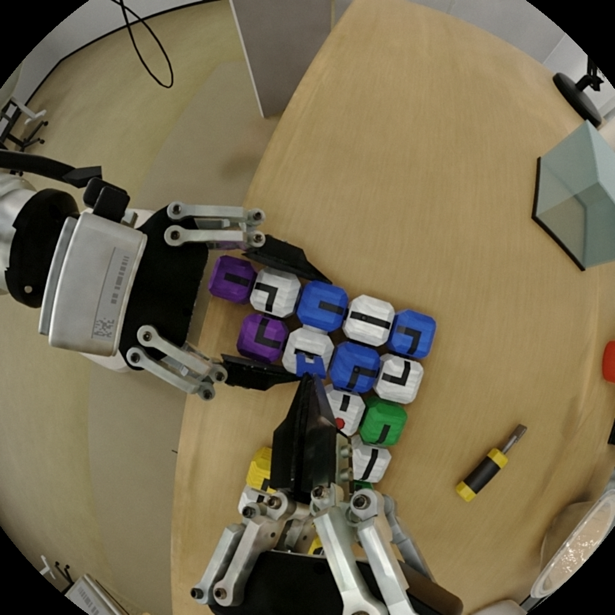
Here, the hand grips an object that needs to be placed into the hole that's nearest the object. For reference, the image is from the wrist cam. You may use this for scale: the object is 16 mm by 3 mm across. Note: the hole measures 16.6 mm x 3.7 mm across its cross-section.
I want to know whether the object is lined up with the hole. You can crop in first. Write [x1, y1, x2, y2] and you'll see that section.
[260, 300, 360, 400]
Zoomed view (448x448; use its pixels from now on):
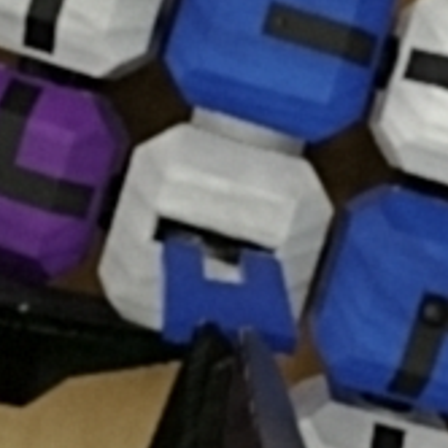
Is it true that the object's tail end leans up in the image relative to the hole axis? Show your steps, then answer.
Leading end at [219, 249]
20 mm back along its center line: [229, 328]
If it were straight, that would be at [213, 268]
The difference has a component of 61.9 px down in the image
At about 8.3 px/mm, that's 61.9 / 8.3 = 7.5 mm
Its tail end leans asin(7.5 / 20) = 22° that way, so its leading end points up in the image
Final answer: No
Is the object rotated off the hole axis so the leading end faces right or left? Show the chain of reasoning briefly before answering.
Leading end at [219, 249]
20 mm back along its center line: [229, 328]
If it were straight, that would be at [213, 268]
The difference has a component of 15.8 px right
At about 8.48 px/mm, that's 15.8 / 8.48 = 1.9 mm
Its tail end leans asin(1.9 / 20) = 5° that way, so its leading end points left
Final answer: Left
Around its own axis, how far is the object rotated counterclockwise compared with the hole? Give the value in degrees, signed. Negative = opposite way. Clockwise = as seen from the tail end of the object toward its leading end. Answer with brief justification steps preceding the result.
Across its leading end, its midline runs from [163, 241] to [273, 257]
Matched to the hole, that would run from [164, 236] to [272, 262]
So it's rolled about 6° counterclockwise
Final answer: 6
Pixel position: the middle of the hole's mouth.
[213, 245]
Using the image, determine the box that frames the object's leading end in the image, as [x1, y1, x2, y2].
[162, 234, 275, 263]
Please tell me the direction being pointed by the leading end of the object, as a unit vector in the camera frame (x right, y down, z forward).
[-0.06, -0.31, 0.95]
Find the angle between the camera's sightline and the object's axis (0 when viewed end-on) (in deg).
29°
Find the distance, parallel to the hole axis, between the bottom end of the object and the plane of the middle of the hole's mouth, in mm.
Hard to tell when looking along the axis: probably 0 to 14 mm. A side view would help.
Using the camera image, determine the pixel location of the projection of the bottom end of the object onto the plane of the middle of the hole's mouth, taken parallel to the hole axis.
[219, 246]
